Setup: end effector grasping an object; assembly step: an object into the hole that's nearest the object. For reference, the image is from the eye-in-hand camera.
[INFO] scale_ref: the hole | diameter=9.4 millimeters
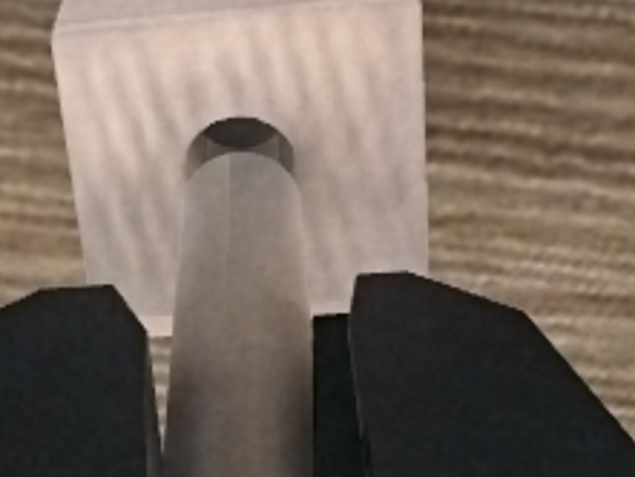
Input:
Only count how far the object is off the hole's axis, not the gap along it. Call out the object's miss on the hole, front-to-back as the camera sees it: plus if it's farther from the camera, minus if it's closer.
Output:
-2 mm
